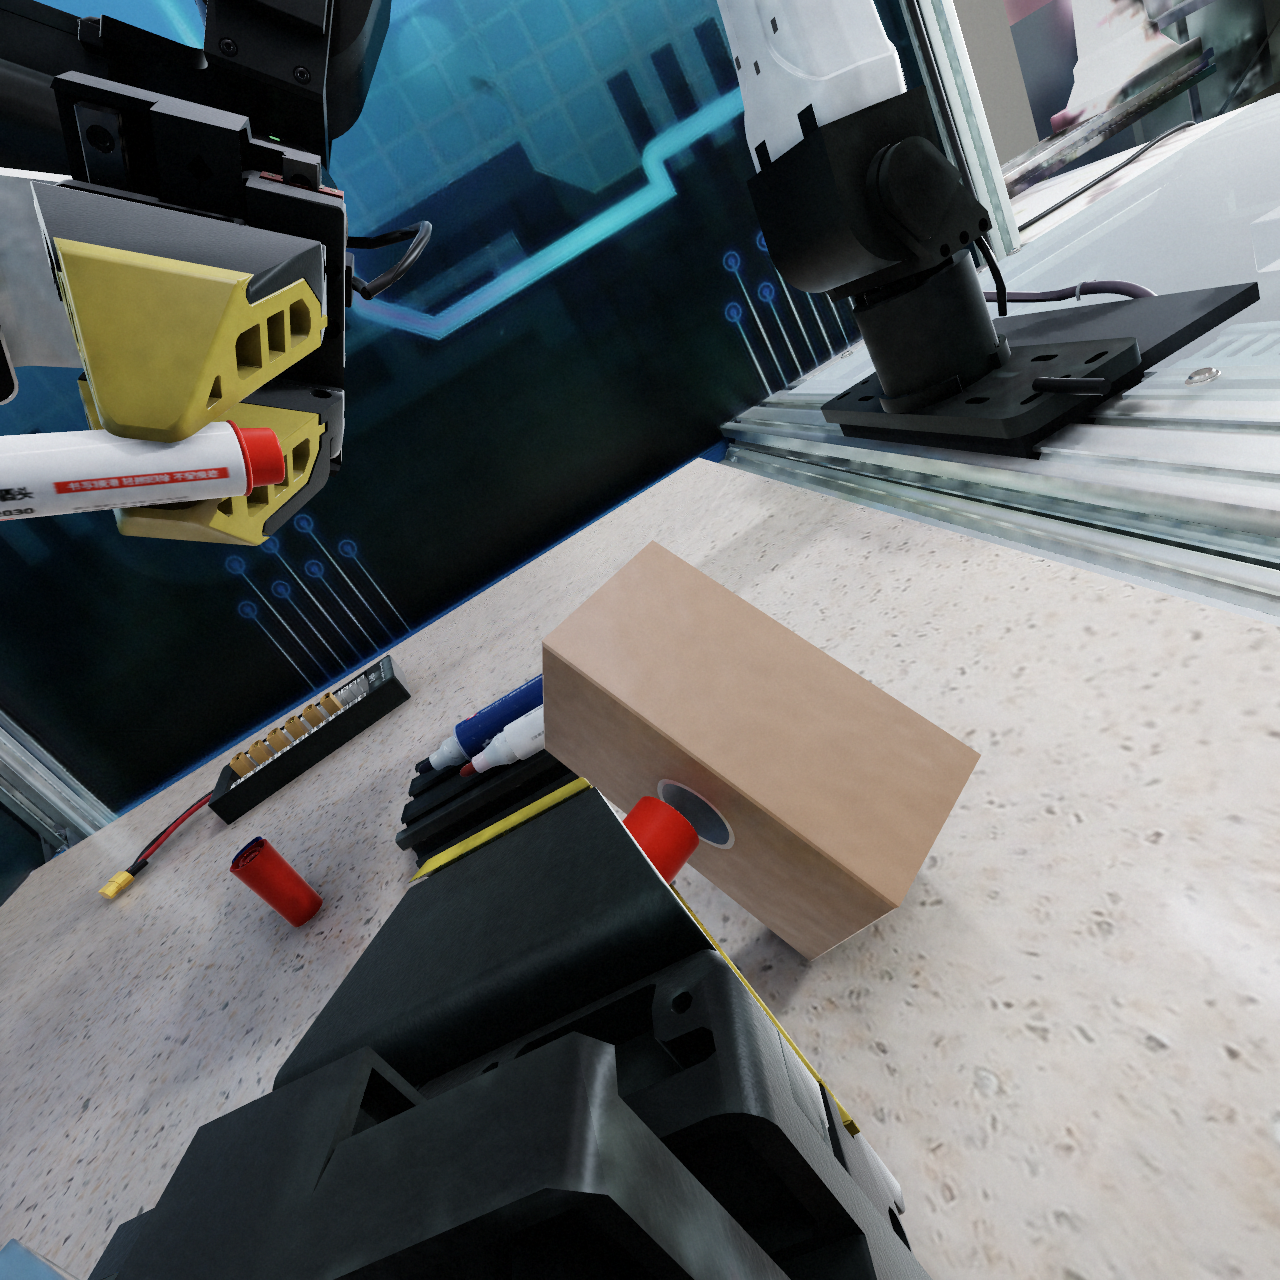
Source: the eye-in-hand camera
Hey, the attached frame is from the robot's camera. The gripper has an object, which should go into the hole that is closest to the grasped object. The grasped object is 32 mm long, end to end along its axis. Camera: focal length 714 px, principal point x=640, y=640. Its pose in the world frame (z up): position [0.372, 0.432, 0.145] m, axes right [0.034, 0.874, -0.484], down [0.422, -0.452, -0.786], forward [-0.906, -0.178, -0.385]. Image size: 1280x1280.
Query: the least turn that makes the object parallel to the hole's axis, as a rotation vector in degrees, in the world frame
[0, 0, -1]

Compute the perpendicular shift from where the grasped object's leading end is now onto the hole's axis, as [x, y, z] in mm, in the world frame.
[0.0, 0.0, -4.3]

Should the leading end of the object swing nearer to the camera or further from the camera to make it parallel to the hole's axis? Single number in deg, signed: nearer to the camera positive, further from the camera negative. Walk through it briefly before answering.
Leading end at x=669, y=821
10 mm back along its center line: x=641, y=858
If it were straight, that would be at x=640, y=857
The difference has a component of 0.1 px nearer to the camera
At about 1.46 px/mm, that's 0.1 / 1.46 = 0.1 mm
Its rear end leans asin(0.1 / 10) = 1° that way, so its leading end points further from the camera
Answer: +1

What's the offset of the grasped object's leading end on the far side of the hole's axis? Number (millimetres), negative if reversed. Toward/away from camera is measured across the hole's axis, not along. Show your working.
Leading end at x=669, y=821, hole at x=694, y=814
Gap along the axis ≈ 6.1 mm
Pushed straight in, it lands at x=686, y=800
Its miss has a component of 4.9 px nearer to the camera
Scale that way ≈ 1.76 px/mm
Offset = 4.9 / 1.76 = 2.8 mm
Answer: -2.8

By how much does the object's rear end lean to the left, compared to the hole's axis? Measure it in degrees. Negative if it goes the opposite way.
-1
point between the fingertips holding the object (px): x=621, y=853
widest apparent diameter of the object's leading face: 74 px
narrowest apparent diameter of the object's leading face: 27 px
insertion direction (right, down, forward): [0.61, -0.62, 0.49]
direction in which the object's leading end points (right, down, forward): [0.60, -0.62, 0.50]
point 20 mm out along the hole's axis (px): x=638, y=886
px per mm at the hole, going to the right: 4.7
